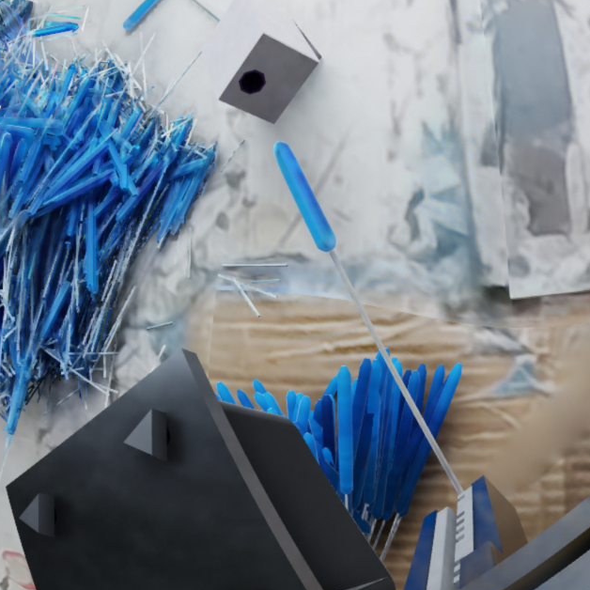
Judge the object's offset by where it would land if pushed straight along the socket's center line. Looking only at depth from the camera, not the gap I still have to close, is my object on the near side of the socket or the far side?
It's on the far side.

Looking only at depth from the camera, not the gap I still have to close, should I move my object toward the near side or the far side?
Toward the near side.

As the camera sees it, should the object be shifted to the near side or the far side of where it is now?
the near side

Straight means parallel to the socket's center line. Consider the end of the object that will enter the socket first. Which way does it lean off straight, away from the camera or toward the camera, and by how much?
Toward the camera, 9°
